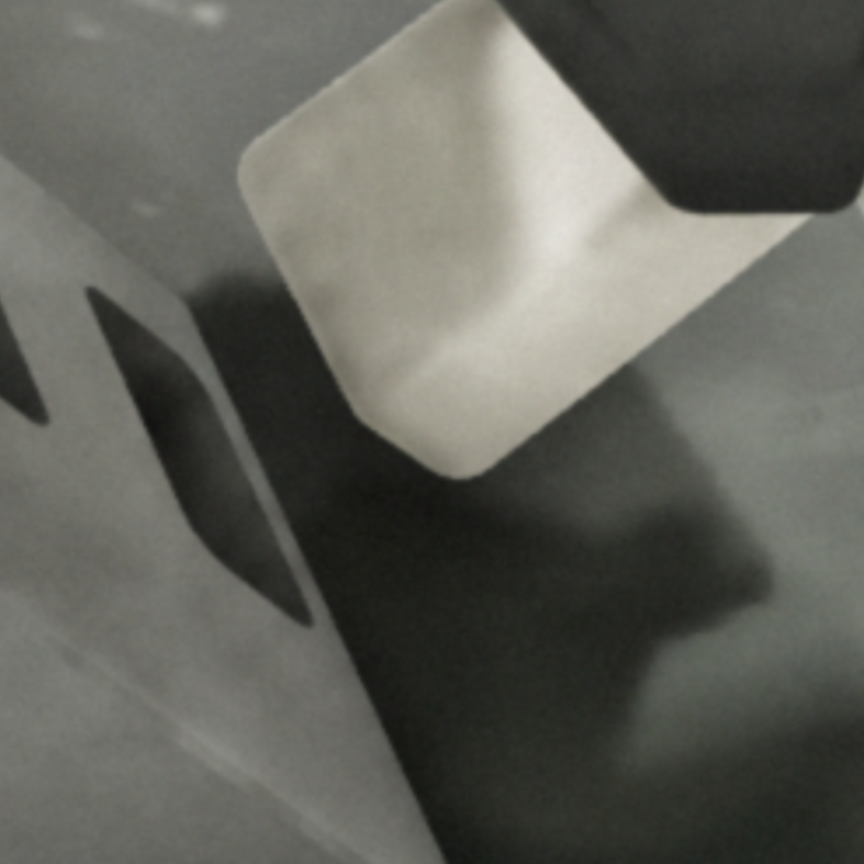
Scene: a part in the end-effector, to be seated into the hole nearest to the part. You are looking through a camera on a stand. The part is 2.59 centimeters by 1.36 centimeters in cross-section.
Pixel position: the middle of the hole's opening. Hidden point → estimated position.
[198, 455]
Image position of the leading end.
[330, 331]
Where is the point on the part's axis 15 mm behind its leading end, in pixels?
[510, 191]
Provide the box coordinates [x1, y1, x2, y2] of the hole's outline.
[75, 271, 325, 644]
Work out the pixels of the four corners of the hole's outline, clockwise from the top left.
[75, 271], [198, 369], [325, 644], [198, 547]
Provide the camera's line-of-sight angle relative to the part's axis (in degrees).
77.8
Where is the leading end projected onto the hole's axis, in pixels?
[334, 349]
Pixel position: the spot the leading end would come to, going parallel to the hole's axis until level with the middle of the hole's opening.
[195, 436]
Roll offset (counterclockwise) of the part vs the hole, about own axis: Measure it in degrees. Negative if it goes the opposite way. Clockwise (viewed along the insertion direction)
4.7
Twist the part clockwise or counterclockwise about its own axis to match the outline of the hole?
Clockwise
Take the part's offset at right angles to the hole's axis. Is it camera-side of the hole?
No.
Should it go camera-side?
Yes.
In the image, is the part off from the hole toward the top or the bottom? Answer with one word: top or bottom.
top
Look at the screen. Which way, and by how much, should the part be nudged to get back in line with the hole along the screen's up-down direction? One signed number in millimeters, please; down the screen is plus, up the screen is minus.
+1 mm
